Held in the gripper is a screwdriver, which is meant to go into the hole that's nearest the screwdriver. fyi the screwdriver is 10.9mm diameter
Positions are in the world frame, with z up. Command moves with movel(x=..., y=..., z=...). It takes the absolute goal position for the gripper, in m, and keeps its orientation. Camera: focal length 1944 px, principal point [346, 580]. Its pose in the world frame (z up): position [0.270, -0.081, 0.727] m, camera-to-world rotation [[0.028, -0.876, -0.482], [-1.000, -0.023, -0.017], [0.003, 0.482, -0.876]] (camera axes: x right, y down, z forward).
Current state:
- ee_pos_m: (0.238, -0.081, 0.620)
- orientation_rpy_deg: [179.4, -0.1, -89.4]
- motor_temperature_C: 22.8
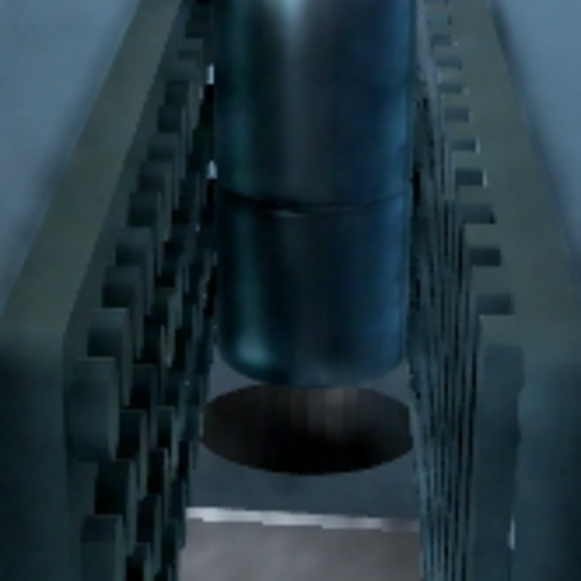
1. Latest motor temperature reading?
22.8 C

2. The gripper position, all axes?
(0.238, -0.081, 0.620)

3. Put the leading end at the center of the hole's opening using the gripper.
movel(x=0.232, y=-0.081, z=0.617)

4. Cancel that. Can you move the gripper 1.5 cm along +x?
movel(x=0.253, y=-0.081, z=0.620)
